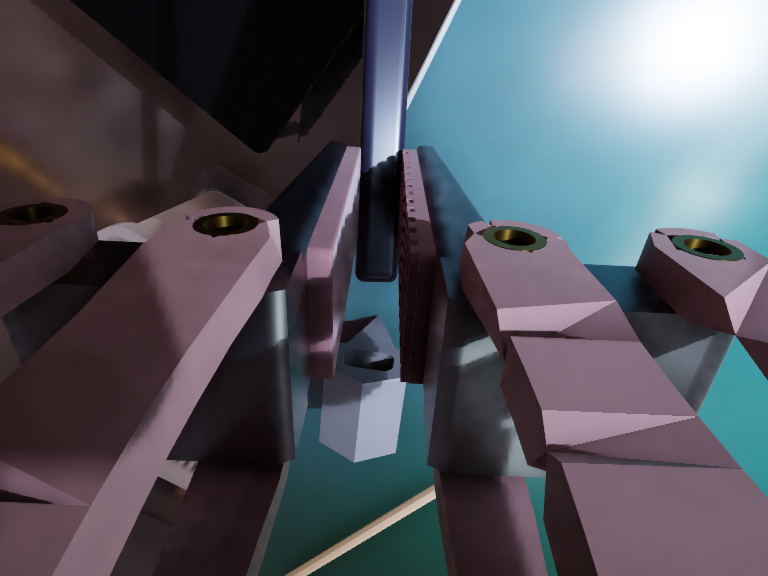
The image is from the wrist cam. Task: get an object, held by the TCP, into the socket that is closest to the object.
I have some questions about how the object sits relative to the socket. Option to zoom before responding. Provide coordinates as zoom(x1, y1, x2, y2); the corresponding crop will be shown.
zoom(220, 110, 490, 380)
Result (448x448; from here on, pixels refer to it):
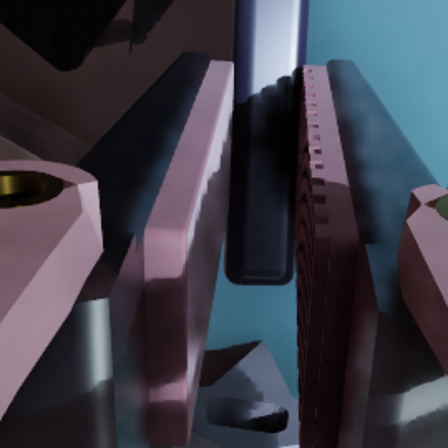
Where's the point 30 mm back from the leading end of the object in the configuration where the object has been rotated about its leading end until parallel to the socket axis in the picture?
[282, 68]
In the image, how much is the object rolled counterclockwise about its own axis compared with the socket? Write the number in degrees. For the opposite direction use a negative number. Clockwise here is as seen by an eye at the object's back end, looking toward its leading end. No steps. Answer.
14
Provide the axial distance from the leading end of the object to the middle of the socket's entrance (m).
0.0216 m
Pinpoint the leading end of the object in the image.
[258, 284]
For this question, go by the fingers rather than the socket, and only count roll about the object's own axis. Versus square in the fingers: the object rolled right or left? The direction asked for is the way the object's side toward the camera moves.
right
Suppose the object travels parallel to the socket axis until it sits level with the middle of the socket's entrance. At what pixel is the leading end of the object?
[243, 415]
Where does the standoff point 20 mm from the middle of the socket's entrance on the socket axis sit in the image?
[260, 293]
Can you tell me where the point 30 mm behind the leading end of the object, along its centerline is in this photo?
[268, 67]
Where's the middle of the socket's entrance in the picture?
[246, 414]
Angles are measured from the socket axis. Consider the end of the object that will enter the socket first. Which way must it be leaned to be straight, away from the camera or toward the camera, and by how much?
Away from the camera, 10°
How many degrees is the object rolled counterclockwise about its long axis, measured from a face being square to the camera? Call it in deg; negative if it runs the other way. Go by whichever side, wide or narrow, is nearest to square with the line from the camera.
10
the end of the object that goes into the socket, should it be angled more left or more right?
left
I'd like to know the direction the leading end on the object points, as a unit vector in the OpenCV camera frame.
[-0.05, 0.98, 0.20]
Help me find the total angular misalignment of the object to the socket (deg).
10°
